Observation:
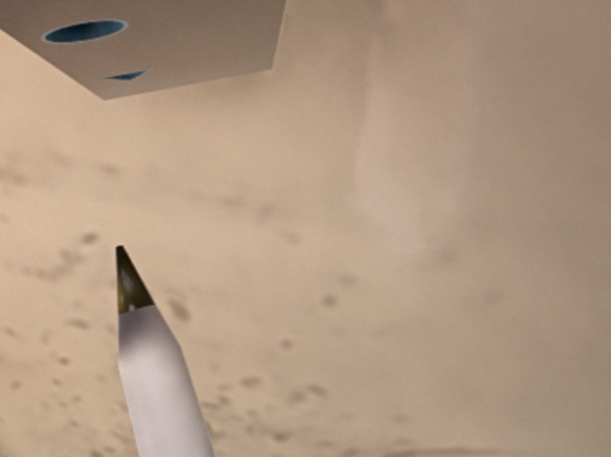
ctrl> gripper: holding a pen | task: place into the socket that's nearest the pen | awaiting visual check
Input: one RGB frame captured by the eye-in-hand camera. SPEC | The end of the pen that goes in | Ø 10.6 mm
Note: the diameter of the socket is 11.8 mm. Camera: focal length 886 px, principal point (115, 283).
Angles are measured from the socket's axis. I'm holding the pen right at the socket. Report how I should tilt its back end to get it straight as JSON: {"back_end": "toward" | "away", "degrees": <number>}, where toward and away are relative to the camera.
{"back_end": "away", "degrees": 8.9}
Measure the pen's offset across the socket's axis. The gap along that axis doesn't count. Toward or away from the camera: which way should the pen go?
Toward the camera
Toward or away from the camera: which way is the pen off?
Away from the camera
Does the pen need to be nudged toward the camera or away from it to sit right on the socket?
Toward it
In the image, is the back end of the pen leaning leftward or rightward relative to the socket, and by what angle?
Rightward, 6.2°
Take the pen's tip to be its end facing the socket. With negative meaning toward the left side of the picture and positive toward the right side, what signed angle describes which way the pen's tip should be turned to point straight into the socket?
+6.2°
